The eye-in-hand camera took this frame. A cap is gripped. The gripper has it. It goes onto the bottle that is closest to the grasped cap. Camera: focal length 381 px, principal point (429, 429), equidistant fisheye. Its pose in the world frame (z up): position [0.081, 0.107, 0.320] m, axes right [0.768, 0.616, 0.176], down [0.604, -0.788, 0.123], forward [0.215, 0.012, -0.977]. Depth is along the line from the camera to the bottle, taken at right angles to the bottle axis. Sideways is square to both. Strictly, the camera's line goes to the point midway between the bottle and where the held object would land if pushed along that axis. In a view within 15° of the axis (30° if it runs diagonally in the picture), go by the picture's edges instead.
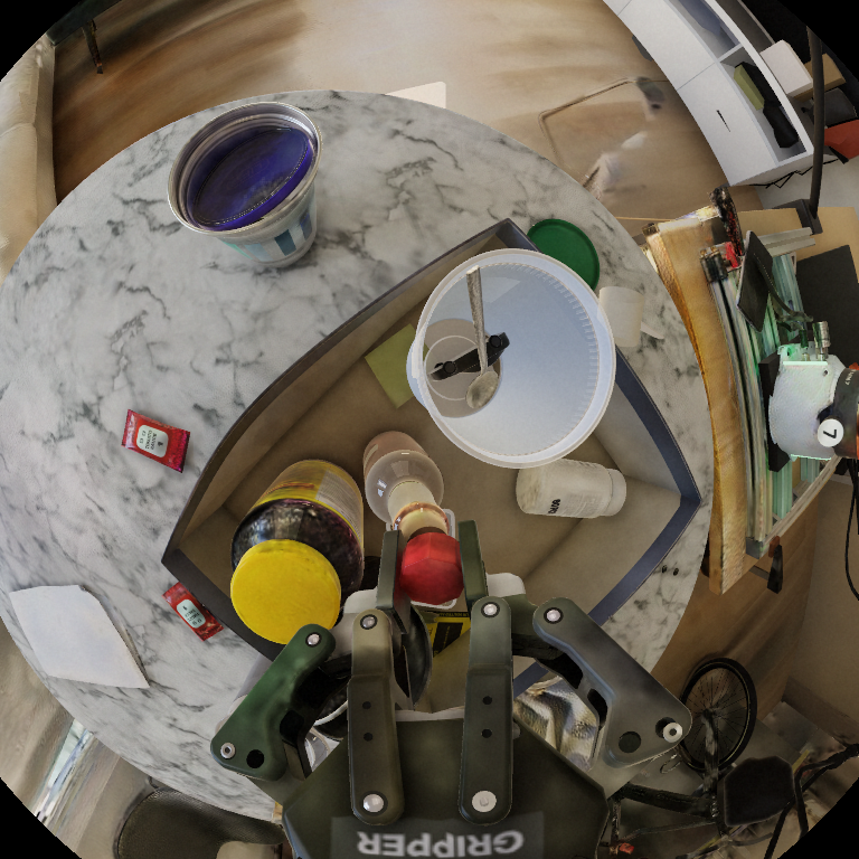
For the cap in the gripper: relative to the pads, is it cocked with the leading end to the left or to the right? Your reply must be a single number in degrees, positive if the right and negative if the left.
0
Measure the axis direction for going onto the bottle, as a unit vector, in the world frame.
[0.00, 0.00, -1.00]
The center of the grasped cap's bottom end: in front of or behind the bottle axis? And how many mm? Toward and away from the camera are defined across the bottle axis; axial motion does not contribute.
behind, 0.5 mm
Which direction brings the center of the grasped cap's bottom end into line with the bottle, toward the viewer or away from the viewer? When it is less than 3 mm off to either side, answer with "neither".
neither
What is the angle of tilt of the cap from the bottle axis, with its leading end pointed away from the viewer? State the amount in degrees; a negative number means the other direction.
-10
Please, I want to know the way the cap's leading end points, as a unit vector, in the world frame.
[-0.01, 0.33, -0.95]
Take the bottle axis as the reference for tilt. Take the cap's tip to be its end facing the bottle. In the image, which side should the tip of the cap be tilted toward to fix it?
Left
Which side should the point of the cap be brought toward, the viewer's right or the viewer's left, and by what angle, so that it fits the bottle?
The viewer's left, 16°
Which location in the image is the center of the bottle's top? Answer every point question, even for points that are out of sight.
(428, 546)
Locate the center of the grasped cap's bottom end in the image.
(433, 557)
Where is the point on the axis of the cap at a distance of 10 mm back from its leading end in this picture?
(433, 574)
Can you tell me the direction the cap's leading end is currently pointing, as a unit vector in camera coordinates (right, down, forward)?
[0.03, -0.38, 0.93]
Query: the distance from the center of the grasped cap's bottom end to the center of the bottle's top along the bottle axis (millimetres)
9.6 mm
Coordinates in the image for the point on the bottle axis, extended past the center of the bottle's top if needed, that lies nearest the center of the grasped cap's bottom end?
(432, 556)
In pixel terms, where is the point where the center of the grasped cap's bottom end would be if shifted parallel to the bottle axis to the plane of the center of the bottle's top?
(429, 546)
